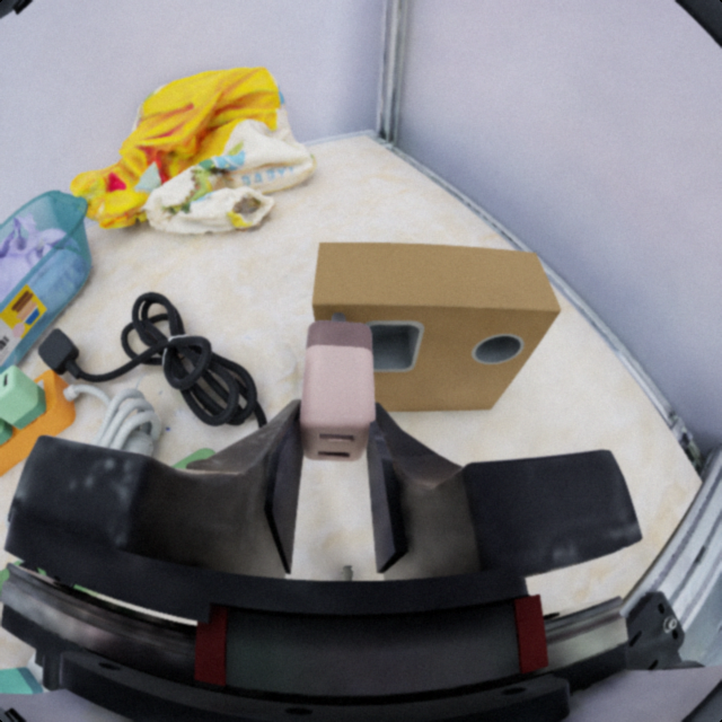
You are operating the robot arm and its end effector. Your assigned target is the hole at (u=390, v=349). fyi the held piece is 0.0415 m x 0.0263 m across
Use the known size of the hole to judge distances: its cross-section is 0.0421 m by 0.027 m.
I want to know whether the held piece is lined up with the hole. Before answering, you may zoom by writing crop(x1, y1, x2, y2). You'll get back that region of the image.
crop(170, 180, 530, 540)
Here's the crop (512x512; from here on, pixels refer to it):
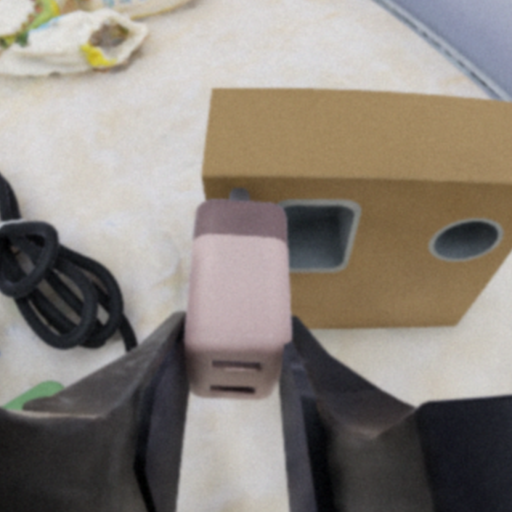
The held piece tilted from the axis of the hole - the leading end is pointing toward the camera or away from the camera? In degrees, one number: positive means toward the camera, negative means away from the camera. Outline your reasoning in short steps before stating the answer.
If it were straight, the held piece would be seen about 52° from end-on
It's seen about 49° from end-on
Its tail end leans 52 - 49 = 3° toward the camera, so its leading end points away from the camera
=> -3
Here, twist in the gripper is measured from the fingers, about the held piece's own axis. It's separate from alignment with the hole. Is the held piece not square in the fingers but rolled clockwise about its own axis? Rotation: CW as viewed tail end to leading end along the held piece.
yes
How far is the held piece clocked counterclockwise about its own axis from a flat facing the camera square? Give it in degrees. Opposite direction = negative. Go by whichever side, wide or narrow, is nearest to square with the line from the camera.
-3
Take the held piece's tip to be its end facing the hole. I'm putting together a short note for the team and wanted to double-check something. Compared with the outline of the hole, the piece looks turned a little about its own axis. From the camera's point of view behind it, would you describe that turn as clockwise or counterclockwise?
Clockwise
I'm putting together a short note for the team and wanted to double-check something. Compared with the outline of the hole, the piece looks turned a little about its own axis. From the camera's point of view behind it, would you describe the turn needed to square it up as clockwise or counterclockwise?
Counterclockwise
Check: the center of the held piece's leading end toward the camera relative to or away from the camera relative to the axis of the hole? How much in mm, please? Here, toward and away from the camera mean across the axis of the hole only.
26.1 mm toward
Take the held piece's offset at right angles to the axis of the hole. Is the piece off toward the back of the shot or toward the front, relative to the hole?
Toward the front
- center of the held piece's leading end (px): [238, 201]
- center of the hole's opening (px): [313, 239]
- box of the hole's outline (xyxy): [276, 205, 356, 268]
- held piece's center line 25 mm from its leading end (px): [236, 263]
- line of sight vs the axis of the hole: 56 degrees
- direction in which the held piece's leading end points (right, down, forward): [-0.02, -0.82, 0.57]
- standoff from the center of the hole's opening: 1.9 mm
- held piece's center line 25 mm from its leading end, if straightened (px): [235, 266]
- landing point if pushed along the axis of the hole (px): [238, 197]
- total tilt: 3 degrees
